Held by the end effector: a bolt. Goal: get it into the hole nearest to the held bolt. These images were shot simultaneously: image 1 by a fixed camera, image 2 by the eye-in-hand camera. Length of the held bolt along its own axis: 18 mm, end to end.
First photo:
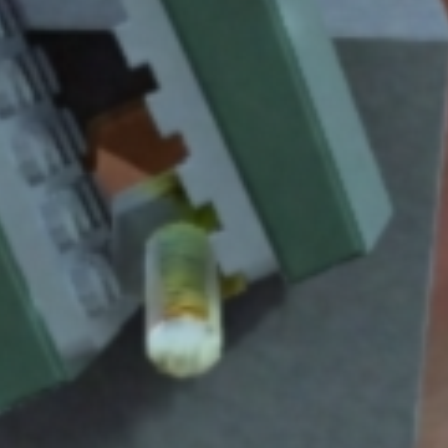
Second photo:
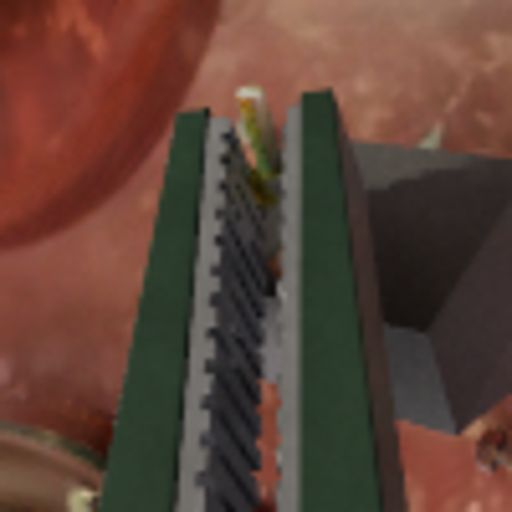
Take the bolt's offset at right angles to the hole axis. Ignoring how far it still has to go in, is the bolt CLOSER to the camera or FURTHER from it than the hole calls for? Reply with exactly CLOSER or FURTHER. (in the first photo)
CLOSER
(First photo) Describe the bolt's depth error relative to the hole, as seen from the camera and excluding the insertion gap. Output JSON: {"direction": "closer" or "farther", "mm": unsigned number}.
{"direction": "closer", "mm": 2}
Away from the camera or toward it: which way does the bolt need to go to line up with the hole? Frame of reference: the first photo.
away
